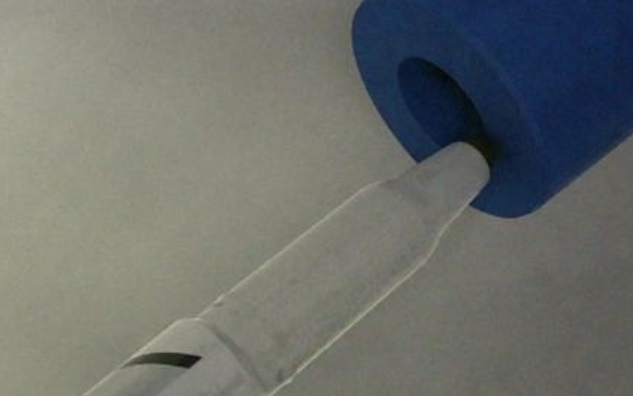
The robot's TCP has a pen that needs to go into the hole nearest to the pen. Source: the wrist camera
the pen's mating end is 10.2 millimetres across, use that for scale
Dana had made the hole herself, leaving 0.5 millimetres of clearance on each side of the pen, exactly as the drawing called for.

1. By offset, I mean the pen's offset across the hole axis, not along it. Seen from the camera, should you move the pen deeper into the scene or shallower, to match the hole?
Deeper

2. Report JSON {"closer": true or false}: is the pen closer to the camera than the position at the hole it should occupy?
{"closer": true}

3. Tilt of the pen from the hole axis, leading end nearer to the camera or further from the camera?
further

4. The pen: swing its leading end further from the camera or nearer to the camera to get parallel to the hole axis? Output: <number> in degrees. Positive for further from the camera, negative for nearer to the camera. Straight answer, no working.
-8
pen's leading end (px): [489, 146]
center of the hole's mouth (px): [441, 110]
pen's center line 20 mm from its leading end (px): [323, 283]
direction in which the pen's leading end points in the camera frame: [0.76, -0.60, 0.23]

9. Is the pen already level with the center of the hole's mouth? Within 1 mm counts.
yes
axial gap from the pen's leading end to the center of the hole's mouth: 0 mm
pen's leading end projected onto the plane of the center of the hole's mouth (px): [490, 145]
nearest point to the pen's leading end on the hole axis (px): [440, 111]
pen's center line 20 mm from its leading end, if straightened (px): [310, 286]
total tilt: 9°
